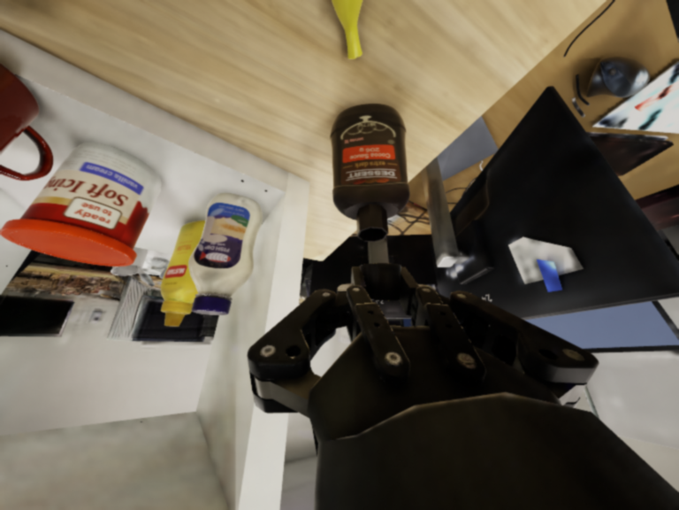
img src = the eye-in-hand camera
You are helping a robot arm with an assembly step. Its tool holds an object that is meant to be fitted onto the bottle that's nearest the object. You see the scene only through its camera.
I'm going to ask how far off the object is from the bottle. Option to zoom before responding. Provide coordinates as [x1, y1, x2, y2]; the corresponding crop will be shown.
[310, 190, 440, 320]
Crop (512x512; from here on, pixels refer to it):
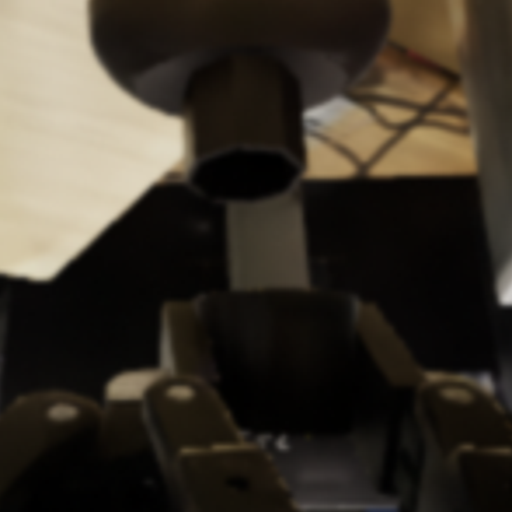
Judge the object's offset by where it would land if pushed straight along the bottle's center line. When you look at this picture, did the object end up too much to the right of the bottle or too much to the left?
right
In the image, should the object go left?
Yes
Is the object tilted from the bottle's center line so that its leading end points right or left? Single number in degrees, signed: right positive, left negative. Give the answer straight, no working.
2
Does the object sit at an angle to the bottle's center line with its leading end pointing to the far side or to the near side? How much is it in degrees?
Near side, 14°
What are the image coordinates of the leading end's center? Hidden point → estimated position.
(274, 299)
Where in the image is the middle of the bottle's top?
(244, 176)
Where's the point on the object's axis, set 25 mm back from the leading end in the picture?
(277, 427)
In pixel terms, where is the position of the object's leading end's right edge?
(356, 298)
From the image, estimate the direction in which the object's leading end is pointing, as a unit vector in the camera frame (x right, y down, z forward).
[0.01, -0.98, 0.18]
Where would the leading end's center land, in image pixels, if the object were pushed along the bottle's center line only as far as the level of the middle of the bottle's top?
(266, 175)
